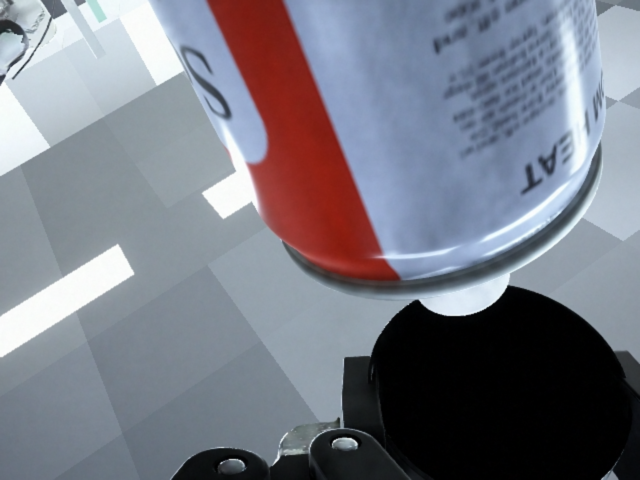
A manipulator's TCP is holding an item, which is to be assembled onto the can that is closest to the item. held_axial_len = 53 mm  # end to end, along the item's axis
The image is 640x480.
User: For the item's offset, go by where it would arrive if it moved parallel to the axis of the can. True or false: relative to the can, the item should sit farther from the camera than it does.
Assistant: False
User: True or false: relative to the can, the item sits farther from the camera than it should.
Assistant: True
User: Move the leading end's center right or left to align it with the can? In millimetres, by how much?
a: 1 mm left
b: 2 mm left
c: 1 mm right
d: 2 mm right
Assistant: a
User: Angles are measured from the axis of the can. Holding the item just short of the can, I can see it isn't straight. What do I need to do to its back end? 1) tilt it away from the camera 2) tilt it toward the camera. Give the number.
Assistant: 2
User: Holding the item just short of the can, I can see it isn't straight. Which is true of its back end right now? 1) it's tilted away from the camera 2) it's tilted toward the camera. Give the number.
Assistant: 1
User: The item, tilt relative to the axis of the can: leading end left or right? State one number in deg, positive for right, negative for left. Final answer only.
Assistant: 16
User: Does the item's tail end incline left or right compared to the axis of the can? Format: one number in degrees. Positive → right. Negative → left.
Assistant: -16
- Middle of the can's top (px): [462, 282]
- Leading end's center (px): [496, 381]
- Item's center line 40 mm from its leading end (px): [475, 470]
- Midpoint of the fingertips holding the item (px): [478, 385]
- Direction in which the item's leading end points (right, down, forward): [-0.05, -0.69, -0.73]
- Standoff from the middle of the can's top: 31 mm
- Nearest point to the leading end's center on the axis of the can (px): [495, 387]
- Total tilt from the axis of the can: 18°
